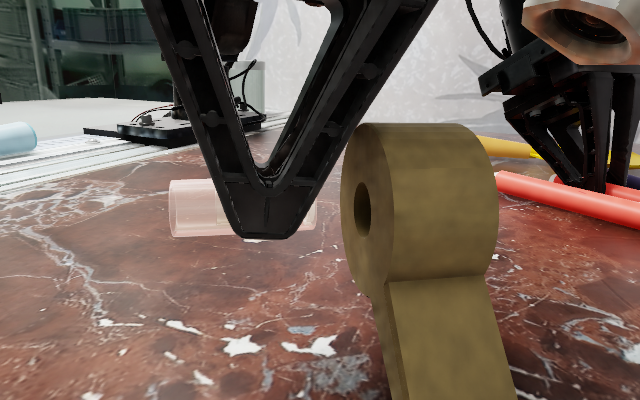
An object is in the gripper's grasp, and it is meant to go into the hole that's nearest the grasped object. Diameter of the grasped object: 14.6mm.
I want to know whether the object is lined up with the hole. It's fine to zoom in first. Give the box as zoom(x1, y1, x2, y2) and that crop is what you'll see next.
zoom(100, 40, 420, 360)
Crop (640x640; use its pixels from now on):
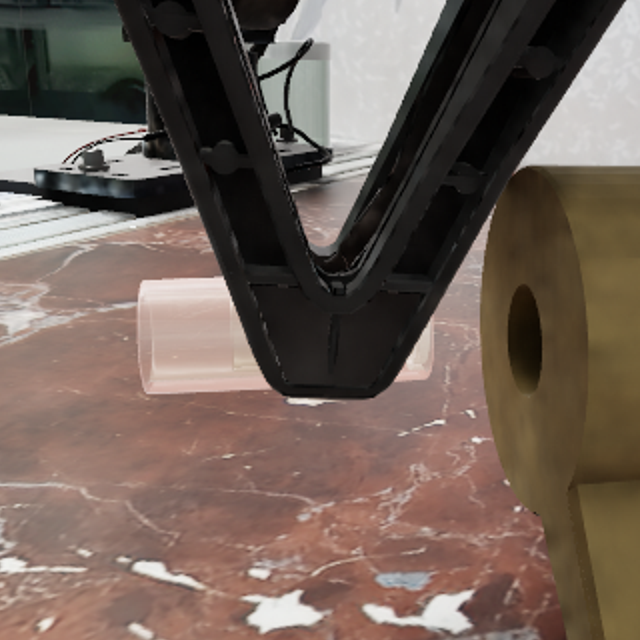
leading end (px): (424, 327)
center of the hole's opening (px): (523, 340)
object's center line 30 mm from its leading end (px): (192, 335)
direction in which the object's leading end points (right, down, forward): [0.98, -0.03, 0.20]
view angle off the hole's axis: 72°
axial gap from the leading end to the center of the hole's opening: 13.3 mm
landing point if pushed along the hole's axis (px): (519, 323)
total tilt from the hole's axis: 1°
